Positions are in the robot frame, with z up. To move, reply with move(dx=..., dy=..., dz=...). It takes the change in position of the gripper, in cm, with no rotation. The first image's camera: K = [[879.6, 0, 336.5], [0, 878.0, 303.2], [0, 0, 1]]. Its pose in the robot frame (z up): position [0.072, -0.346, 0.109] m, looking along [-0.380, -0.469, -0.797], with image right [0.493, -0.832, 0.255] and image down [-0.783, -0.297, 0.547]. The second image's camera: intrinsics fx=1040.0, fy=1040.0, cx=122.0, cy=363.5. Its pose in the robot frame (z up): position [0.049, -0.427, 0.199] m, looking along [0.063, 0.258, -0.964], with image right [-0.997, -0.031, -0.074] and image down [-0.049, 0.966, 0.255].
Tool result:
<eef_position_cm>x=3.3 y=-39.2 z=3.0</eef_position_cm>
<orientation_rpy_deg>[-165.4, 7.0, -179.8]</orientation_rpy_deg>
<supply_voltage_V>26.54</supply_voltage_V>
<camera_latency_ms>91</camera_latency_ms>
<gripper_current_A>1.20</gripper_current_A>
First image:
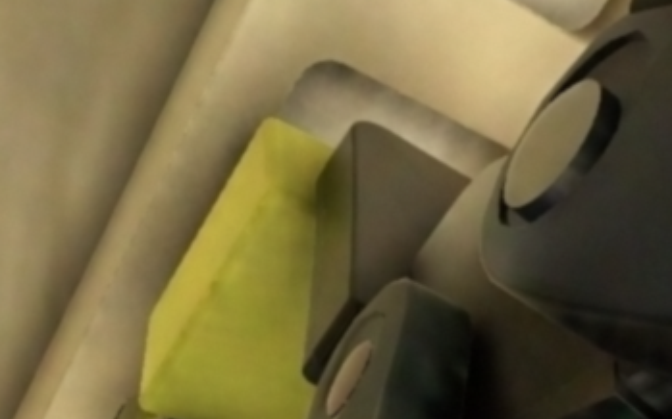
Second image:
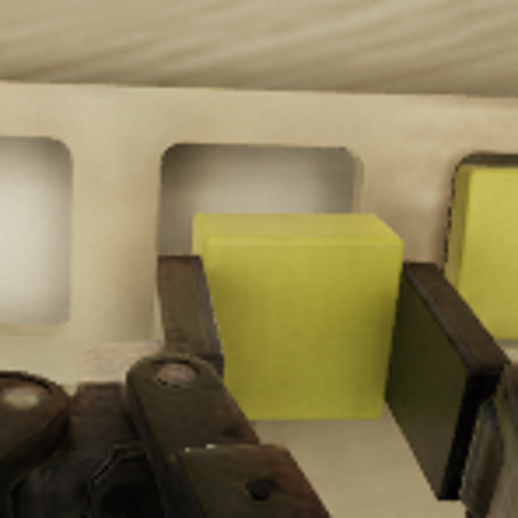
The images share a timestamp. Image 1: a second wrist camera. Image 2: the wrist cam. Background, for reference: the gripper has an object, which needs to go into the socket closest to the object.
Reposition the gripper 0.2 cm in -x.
move(dx=-0.2, dy=0.0, dz=0.0)
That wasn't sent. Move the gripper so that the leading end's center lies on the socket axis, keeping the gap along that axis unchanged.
move(dx=0.4, dy=-0.7, dz=0.0)
